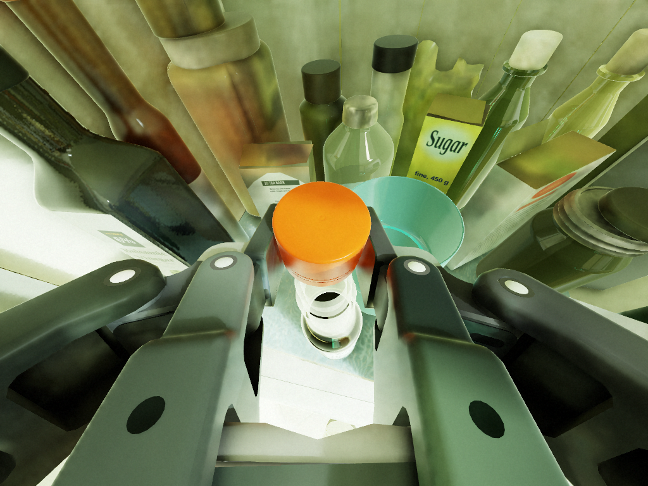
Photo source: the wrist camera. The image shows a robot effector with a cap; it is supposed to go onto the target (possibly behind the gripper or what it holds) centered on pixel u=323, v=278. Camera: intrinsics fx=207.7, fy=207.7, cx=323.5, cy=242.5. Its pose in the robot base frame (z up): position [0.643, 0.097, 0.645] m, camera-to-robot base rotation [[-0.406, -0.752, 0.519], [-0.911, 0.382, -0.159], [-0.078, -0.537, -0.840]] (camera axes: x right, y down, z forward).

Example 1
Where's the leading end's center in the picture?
(320, 249)

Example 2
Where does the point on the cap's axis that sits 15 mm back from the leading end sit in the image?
(321, 229)

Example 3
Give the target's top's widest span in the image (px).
58 px

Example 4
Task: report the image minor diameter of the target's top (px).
54 px

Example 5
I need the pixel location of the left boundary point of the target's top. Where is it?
(294, 284)

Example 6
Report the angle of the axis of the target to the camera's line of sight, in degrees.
23.4°

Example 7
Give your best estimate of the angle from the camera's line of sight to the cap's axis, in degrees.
26.6°

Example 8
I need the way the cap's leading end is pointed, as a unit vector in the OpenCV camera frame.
[-0.03, 0.47, 0.88]

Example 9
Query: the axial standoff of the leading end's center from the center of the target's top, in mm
14.3 mm

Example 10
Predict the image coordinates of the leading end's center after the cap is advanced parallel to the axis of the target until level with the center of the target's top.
(323, 264)

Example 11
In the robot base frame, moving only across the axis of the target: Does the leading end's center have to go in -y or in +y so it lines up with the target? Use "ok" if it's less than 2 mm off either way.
+y

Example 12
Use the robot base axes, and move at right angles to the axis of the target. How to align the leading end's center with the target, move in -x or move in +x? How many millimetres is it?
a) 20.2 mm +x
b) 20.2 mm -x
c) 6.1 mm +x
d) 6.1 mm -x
d

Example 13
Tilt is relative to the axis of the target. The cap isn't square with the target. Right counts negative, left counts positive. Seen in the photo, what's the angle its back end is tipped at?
-5.4°

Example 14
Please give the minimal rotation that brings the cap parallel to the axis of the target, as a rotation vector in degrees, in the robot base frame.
[-4, 7, 0]

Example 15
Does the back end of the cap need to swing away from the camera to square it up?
Yes

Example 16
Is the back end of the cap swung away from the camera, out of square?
No

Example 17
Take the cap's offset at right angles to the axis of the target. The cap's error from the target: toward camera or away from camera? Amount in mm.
Away from camera, 6.7 mm.

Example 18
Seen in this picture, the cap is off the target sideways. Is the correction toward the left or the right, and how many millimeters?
Toward the left, 1.3 mm

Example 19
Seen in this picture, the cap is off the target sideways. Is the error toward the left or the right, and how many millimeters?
Toward the right, 1.3 mm

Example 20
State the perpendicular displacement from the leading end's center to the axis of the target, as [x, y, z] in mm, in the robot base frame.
[-6.1, 2.9, 0.0]
